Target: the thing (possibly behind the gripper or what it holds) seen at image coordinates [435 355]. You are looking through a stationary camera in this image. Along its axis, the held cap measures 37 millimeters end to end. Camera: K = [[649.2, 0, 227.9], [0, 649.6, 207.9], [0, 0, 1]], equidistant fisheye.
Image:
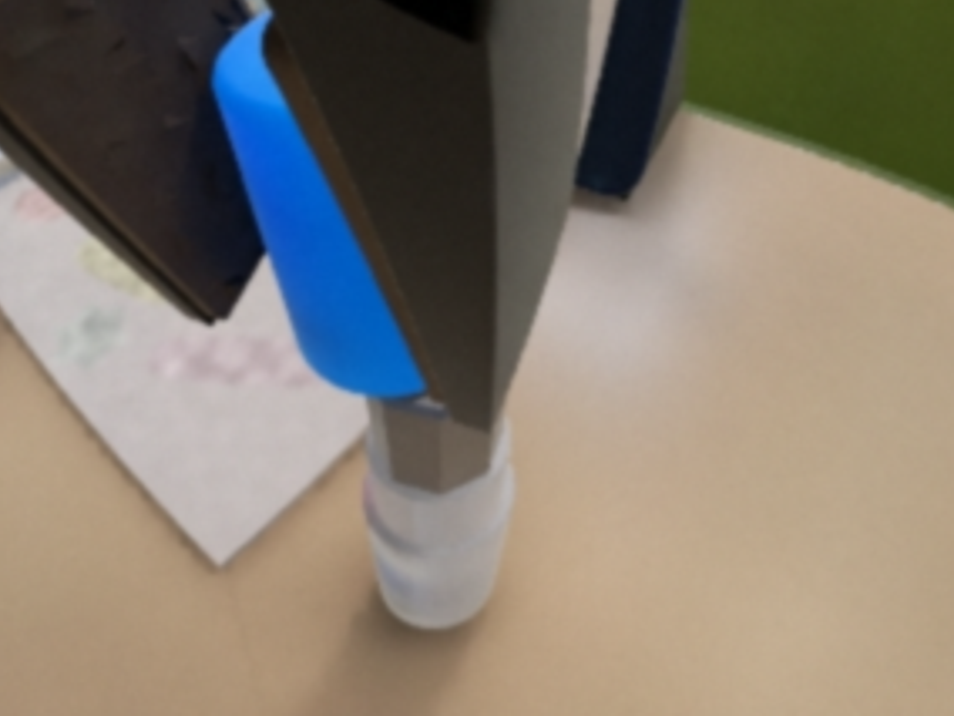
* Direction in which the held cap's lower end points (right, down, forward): [0.26, 0.73, 0.63]
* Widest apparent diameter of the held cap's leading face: 196 px
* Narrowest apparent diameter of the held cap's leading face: 154 px

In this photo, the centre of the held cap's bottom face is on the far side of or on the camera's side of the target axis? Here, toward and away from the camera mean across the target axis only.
Far side

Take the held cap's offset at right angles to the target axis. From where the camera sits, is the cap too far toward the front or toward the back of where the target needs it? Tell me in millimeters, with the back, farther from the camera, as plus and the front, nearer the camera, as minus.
+3 mm
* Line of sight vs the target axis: 39°
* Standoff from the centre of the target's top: 5 mm
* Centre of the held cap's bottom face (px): [390, 313]

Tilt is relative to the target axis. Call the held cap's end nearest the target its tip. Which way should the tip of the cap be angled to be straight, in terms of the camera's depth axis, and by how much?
Toward the camera, 4°

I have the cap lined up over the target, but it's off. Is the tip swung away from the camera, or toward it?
Away from the camera.
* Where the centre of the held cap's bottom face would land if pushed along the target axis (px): [394, 339]
